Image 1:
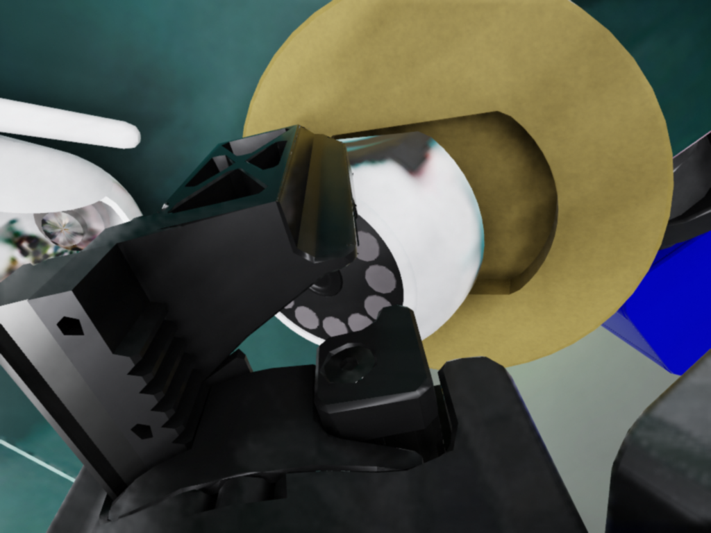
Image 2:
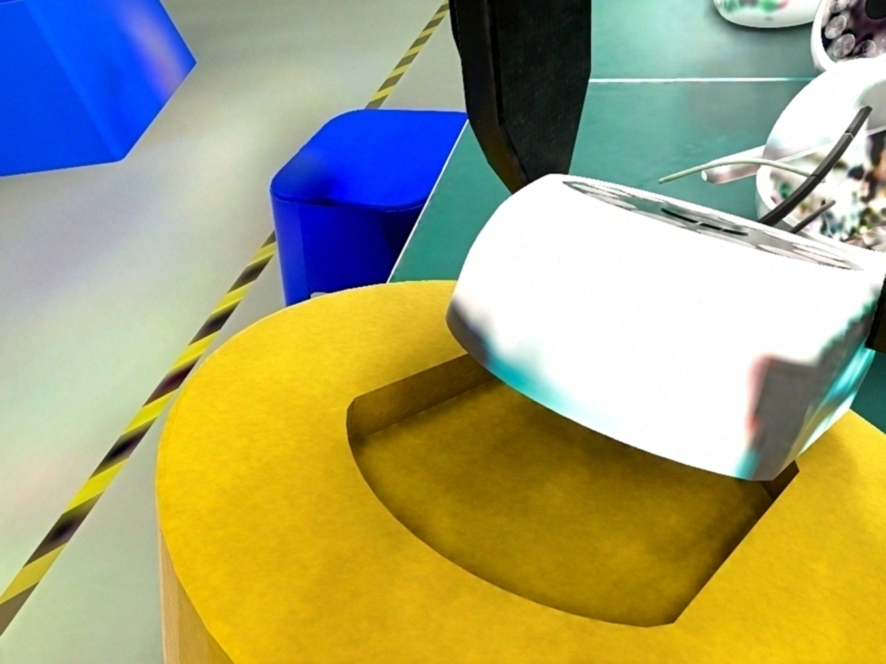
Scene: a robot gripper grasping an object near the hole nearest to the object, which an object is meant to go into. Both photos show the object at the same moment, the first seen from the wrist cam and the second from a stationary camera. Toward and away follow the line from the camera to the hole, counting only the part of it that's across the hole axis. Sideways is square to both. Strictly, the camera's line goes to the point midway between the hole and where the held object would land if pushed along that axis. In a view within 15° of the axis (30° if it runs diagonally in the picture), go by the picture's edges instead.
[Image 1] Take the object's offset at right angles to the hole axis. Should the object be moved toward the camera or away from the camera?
toward the camera
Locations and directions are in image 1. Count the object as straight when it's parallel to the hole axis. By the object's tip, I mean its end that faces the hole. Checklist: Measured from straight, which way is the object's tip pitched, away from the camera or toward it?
The tip is pitched 6° toward the camera.
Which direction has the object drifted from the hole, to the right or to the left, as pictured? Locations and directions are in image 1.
It has drifted to the left.
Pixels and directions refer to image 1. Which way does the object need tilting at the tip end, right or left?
Left
